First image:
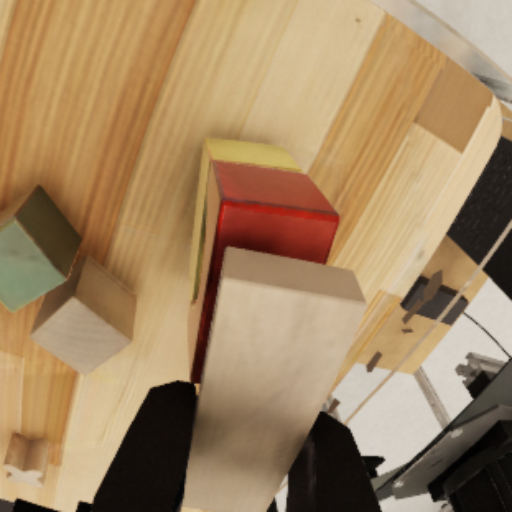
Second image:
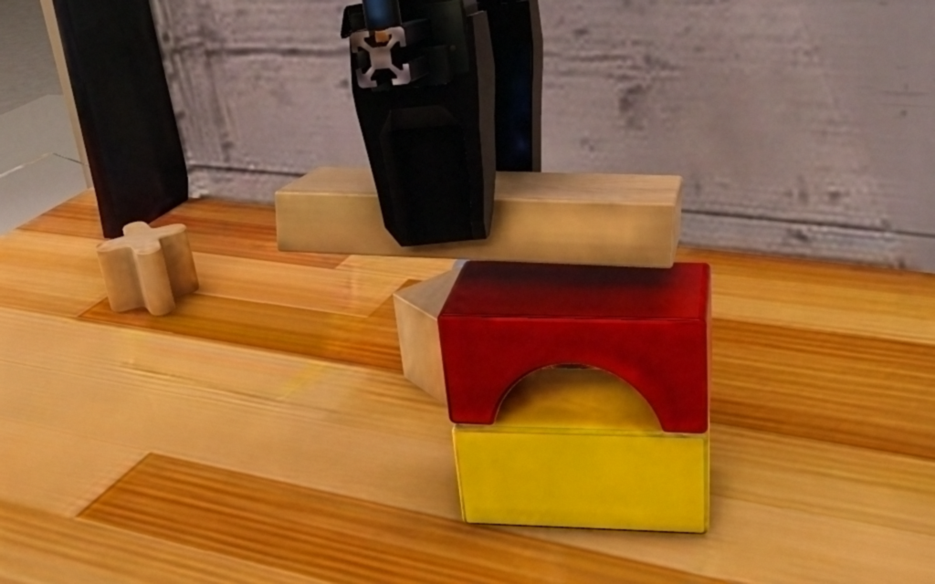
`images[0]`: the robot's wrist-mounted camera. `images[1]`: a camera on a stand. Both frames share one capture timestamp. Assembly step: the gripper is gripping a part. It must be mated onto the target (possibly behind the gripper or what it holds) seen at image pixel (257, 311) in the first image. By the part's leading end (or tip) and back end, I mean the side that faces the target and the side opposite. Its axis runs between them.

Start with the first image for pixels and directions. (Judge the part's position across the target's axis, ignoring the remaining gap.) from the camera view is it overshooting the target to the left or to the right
to the left
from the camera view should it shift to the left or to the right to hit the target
to the right
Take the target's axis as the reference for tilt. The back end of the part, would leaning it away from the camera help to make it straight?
Yes
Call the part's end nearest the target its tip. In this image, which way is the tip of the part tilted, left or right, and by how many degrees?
Right, 8.7 degrees
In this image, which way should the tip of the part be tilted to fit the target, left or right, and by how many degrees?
Left, 8.7 degrees
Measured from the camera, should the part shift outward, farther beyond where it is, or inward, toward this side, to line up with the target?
Inward
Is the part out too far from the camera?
Yes
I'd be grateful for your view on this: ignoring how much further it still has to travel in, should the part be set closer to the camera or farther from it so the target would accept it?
closer
